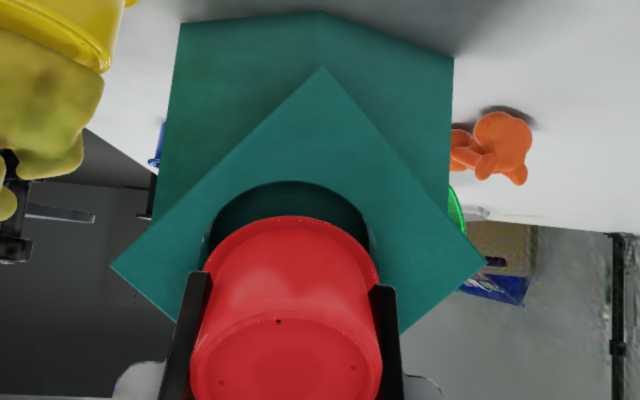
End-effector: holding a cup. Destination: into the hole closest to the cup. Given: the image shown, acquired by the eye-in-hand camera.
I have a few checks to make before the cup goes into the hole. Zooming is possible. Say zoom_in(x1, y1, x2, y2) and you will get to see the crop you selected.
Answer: zoom_in(90, 80, 410, 400)
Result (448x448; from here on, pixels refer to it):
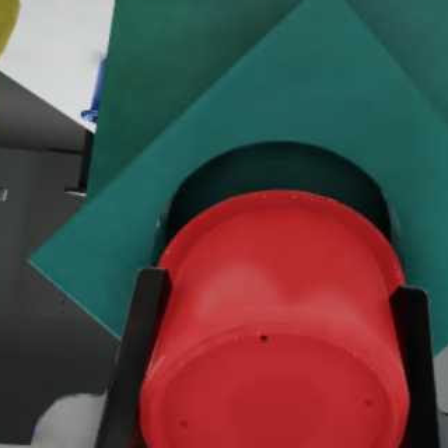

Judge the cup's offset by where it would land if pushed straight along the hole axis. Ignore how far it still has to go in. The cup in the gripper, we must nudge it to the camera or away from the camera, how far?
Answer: To the camera, 7.7 mm.

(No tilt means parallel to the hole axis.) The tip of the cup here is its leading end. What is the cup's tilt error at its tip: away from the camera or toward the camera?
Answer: The tip is off by 9° toward the camera.

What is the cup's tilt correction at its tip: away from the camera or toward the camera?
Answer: The tip needs 9° away from the camera.

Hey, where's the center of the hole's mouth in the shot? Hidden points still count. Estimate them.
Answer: (280, 265)

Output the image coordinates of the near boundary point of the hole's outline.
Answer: (280, 140)

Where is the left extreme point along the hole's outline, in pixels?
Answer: (151, 266)

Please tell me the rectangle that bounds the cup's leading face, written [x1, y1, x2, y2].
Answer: [155, 188, 402, 394]

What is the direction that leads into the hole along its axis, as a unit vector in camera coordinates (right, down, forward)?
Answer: [-0.08, -0.23, 0.97]

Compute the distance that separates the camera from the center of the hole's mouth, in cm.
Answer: 15.6 cm

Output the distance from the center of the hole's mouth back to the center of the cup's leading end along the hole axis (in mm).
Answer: 6.8 mm

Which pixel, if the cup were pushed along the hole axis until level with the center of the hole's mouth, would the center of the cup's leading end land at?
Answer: (280, 289)

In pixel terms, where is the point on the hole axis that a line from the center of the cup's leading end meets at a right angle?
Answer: (280, 275)

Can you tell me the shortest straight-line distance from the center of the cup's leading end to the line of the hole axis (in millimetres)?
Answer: 7.7 mm
